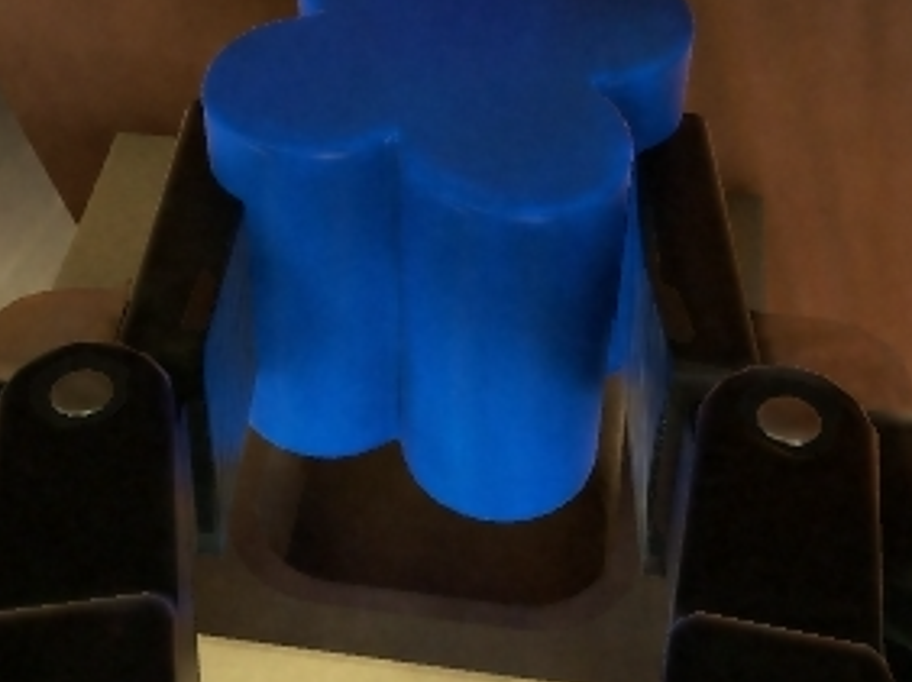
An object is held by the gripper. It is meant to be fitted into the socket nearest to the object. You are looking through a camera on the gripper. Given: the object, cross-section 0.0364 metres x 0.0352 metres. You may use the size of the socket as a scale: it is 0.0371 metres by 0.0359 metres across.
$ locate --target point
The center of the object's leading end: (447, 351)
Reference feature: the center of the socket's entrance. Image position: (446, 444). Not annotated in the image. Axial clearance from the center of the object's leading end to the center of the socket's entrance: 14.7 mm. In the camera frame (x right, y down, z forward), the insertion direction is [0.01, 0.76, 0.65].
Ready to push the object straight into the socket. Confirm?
No. Roll the object 15° counterclockwise, as seen from its back end. Then push it straight in.
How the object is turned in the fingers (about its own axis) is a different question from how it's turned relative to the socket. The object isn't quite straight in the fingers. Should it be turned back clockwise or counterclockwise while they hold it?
It should be turned back counterclockwise, 21 degrees.
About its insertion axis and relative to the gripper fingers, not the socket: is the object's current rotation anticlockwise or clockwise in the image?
clockwise
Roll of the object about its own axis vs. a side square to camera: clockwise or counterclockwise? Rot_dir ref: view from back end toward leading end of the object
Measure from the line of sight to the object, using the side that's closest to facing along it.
Clockwise
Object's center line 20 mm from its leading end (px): (450, 211)
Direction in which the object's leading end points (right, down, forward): [0.01, 0.76, 0.65]
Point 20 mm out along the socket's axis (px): (450, 320)
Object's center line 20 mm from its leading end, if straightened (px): (451, 210)
